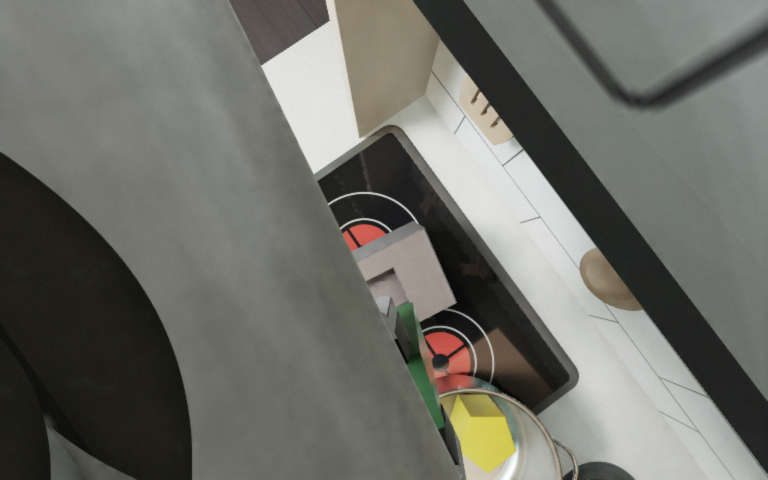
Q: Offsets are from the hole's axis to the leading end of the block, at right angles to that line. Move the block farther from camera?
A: Yes
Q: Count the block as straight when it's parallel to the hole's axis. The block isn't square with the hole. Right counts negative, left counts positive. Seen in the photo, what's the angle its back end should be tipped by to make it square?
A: -11°
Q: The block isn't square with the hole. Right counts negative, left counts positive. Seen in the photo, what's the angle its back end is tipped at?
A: 11°
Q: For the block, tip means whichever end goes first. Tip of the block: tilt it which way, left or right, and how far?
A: 11° to the left
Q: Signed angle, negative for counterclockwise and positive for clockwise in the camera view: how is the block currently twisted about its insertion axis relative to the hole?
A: 7°
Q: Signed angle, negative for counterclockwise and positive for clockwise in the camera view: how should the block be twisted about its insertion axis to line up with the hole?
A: -7°
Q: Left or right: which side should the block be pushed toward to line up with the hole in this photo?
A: right
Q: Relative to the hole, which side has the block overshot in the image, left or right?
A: Left
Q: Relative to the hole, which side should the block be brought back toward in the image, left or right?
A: Right
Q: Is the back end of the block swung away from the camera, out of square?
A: No
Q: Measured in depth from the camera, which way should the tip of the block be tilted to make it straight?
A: Toward the camera
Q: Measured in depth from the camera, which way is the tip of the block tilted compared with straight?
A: Away from the camera
